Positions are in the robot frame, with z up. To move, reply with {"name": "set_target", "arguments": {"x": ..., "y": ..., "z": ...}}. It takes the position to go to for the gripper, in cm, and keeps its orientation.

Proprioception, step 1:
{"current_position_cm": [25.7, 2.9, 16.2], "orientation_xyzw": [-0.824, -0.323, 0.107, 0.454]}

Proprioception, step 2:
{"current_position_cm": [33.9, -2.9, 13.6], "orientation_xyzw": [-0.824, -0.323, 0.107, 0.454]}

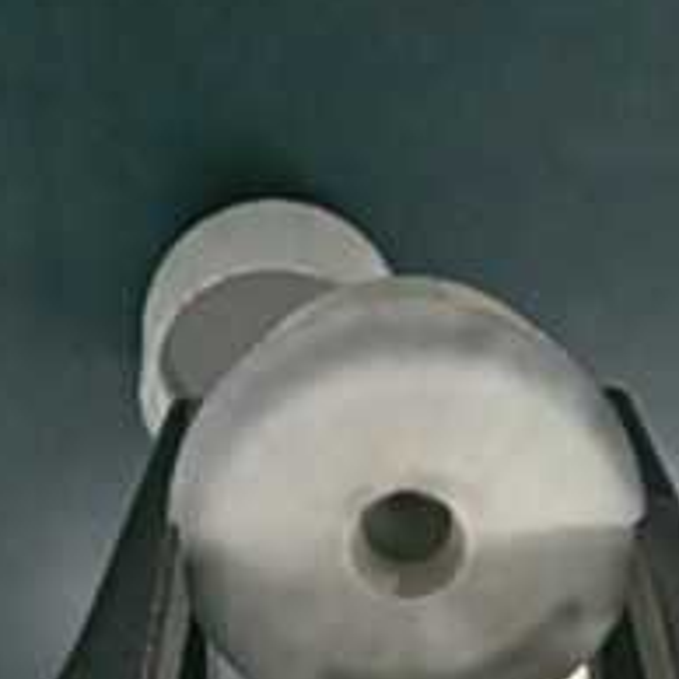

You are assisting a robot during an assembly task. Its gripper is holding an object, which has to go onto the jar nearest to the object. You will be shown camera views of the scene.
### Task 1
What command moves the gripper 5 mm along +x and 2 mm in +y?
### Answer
{"name": "set_target", "arguments": {"x": 34.4, "y": -2.7, "z": 13.6}}
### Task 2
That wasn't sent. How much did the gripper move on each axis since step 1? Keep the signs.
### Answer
[8.2, -5.8, -2.6]
